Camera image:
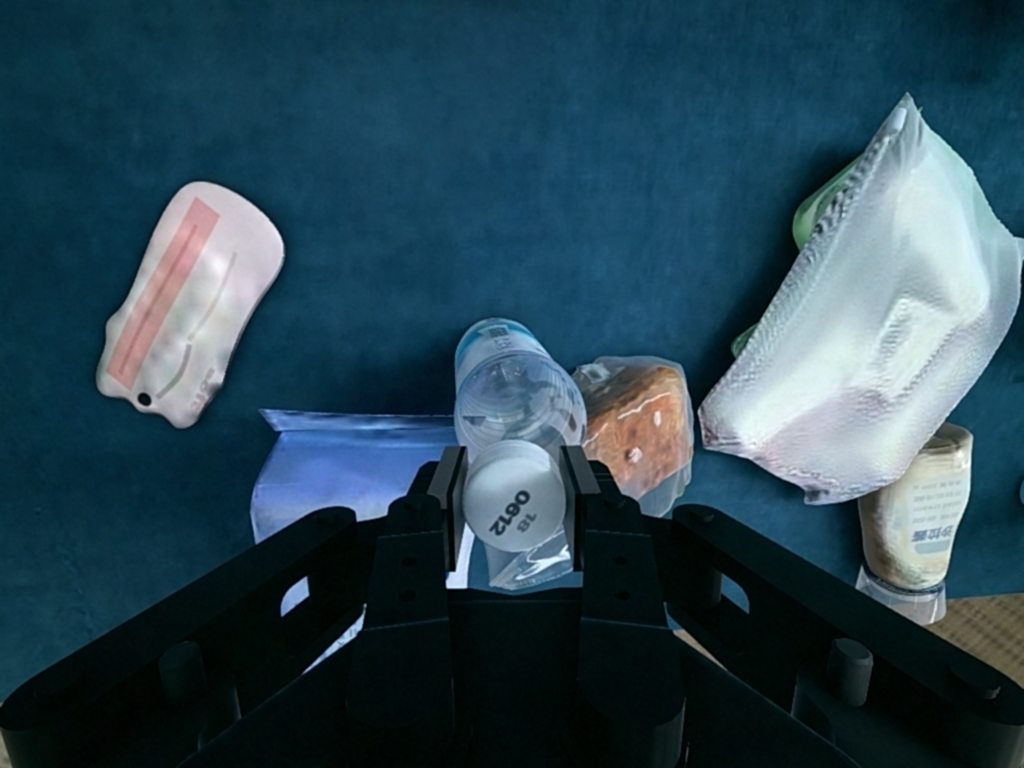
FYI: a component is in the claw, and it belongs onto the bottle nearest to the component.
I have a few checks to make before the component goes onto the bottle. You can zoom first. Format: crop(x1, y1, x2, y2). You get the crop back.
crop(390, 330, 610, 550)
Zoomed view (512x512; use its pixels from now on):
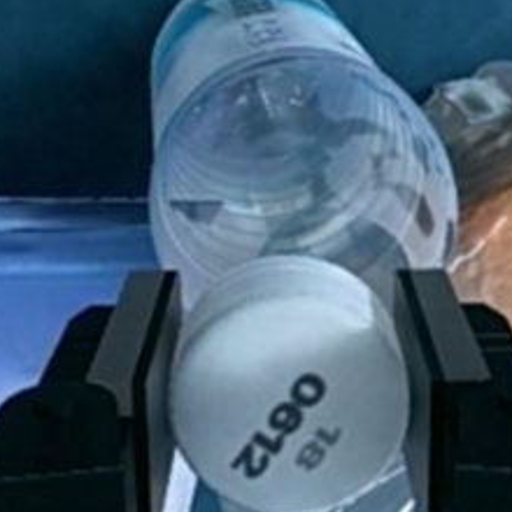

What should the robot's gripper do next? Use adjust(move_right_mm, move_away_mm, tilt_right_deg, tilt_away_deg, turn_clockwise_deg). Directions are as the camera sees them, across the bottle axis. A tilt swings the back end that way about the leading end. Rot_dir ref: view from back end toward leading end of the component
adjust(9.6, 5.1, 5, 7, 0)

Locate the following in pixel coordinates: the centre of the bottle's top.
(347, 325)

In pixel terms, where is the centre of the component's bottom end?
(287, 357)

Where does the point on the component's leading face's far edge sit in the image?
(318, 453)

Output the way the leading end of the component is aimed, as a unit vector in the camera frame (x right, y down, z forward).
[0.00, -0.22, 0.98]

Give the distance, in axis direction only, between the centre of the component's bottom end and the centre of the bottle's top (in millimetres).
12

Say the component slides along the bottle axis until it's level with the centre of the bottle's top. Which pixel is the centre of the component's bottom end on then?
(277, 317)

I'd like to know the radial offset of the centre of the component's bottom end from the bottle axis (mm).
11
